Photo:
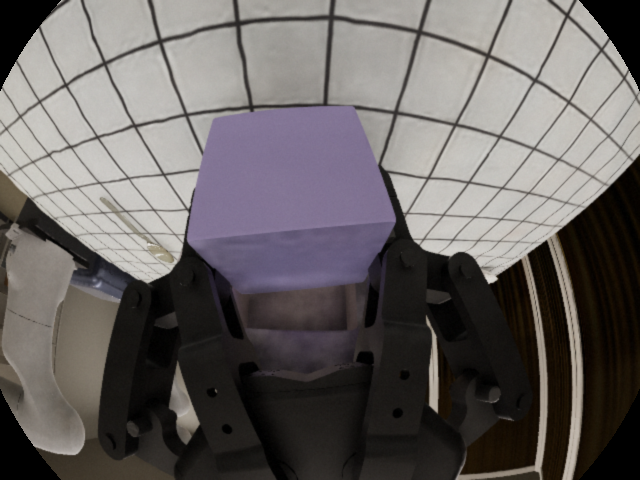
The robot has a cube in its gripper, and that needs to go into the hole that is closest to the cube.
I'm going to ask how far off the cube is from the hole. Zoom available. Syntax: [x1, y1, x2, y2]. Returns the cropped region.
[140, 80, 470, 410]
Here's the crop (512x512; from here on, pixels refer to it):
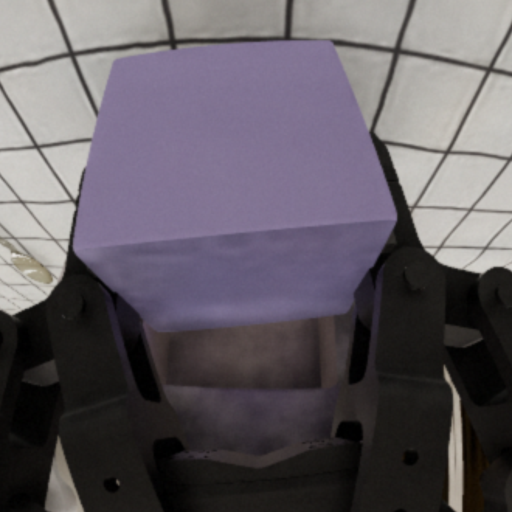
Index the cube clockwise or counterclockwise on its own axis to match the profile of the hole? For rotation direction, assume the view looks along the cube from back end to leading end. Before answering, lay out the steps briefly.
Across its leading end, its midline runs from (156, 254) to (331, 237)
Matched to the hole, that would run from (157, 245) to (333, 247)
So it's rolled about 7° counterclockwise
Answer: Clockwise
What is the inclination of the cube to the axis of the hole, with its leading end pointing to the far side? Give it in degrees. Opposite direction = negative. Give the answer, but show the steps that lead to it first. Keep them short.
Leading end at (244, 246)
50 mm back along its center line: (230, 111)
If it were straight, that would be at (230, 112)
The difference has a component of 0.2 px to the far side
At about 3.82 px/mm, that's 0.2 / 3.82 = 0.1 mm
Its back end leans asin(0.1 / 50) = 0° that way
Answer: 0
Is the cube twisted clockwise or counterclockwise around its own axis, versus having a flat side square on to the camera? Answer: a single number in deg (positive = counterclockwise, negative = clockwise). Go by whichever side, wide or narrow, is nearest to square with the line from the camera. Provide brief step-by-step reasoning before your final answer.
Across its leading end, its midline runs from (156, 254) to (331, 237)
Square to the camera, that would run from (156, 255) to (331, 236)
So it's rolled about 1° clockwise
Answer: -1
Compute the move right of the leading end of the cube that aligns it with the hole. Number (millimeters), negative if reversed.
-3.9
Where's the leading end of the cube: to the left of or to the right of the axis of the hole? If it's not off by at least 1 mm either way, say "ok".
Right
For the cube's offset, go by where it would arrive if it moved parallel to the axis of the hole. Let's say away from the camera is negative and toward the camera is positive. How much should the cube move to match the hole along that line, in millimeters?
+13.7 mm
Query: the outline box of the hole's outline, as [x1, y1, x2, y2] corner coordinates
[136, 220, 337, 387]
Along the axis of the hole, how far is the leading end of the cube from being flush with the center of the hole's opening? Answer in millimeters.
4.1 mm
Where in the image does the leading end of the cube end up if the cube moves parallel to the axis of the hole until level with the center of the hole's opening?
(244, 252)
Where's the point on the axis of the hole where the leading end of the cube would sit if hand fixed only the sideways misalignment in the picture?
(236, 293)
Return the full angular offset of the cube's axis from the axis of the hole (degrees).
0°
